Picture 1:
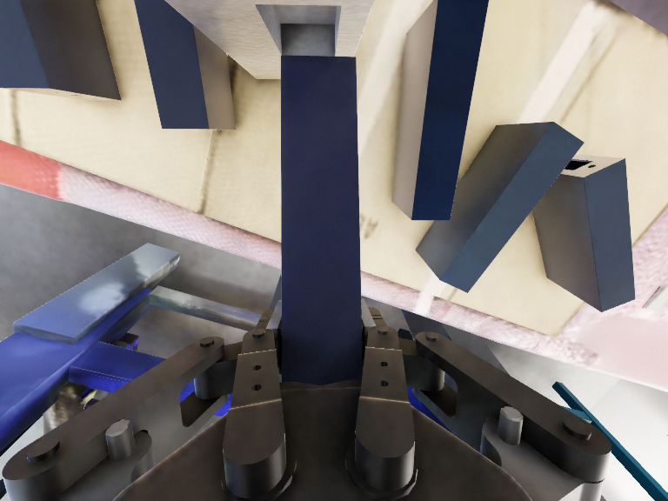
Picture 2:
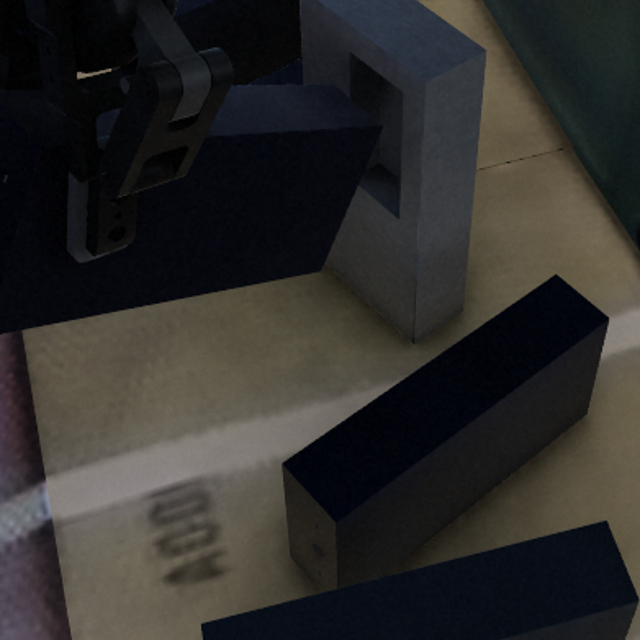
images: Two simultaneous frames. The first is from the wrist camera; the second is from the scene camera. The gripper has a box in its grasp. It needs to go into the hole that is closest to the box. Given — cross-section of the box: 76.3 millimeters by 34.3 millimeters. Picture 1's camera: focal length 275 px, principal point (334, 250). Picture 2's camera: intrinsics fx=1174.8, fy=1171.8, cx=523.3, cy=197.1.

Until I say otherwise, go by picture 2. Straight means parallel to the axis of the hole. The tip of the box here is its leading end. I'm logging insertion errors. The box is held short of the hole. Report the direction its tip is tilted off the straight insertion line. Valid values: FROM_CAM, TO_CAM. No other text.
FROM_CAM

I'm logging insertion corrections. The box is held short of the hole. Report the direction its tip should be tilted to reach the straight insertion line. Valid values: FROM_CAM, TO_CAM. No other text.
TO_CAM

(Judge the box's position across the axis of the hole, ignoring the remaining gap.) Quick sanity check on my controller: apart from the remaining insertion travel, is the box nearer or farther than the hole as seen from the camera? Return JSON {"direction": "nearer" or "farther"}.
{"direction": "nearer"}

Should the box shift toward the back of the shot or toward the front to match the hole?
Toward the back

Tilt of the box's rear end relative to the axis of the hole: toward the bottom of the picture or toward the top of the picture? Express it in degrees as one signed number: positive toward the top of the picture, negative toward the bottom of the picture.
16

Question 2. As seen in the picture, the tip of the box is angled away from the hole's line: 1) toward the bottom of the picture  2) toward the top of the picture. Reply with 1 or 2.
1

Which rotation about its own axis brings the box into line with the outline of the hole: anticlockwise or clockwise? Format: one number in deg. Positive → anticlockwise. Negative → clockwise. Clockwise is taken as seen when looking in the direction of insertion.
1
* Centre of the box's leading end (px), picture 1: (319, 105)
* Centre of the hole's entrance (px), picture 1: (304, 36)
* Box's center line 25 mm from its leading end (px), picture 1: (319, 146)
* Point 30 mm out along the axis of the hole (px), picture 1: (306, 99)
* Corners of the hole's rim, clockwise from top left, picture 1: (254, 4), (341, 5), (335, 56), (281, 55)
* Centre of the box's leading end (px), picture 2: (326, 179)
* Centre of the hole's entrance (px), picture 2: (375, 138)
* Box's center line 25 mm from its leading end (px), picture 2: (283, 183)
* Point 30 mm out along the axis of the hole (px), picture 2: (322, 167)
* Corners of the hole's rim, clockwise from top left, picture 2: (349, 50), (403, 92), (399, 220), (351, 178)
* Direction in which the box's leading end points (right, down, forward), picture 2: [0.59, -0.09, 0.80]
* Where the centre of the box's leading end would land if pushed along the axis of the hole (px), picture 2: (385, 146)
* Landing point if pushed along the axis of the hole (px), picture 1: (317, 36)
